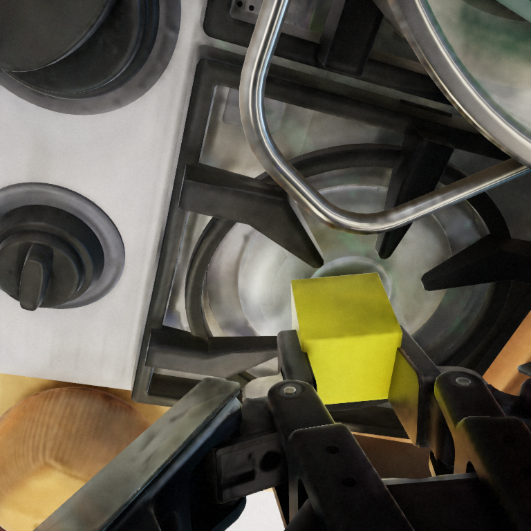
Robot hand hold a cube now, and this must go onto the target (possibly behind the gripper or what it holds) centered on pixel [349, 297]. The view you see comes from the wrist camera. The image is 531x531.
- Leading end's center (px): (333,308)
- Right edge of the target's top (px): (390,286)
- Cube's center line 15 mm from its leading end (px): (341,339)
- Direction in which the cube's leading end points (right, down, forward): [-0.07, -0.59, 0.80]
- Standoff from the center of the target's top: 5.4 mm
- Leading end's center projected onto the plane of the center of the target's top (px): (330,298)
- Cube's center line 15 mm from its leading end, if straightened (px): (341,338)
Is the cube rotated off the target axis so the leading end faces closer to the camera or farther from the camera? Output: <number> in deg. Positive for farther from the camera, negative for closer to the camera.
-2
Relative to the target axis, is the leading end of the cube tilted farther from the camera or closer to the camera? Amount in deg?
2 degrees closer
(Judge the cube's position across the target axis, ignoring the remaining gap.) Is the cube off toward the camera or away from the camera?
toward the camera
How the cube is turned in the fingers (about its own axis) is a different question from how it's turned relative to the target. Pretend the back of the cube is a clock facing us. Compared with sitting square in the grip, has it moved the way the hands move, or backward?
It has moved backward, 3°.
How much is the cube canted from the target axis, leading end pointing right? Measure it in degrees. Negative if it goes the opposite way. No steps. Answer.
0
